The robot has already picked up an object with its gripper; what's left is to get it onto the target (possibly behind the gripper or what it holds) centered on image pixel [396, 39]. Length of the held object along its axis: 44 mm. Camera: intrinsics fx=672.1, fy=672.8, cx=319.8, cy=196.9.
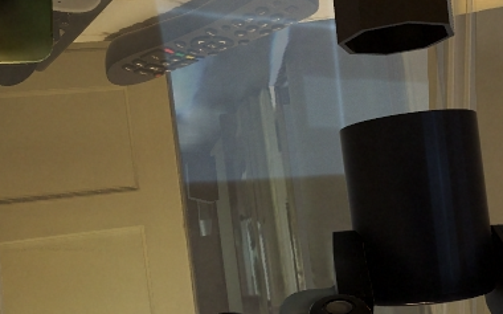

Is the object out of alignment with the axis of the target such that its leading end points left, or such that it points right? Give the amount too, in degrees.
0.9° left
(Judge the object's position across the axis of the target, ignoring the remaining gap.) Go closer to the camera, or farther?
Closer.
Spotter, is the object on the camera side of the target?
No
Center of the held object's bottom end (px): (406, 122)
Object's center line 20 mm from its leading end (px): (416, 201)
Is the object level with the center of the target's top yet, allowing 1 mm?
No
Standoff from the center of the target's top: 19 mm
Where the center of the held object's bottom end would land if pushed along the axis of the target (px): (398, 46)
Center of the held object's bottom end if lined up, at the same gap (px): (405, 118)
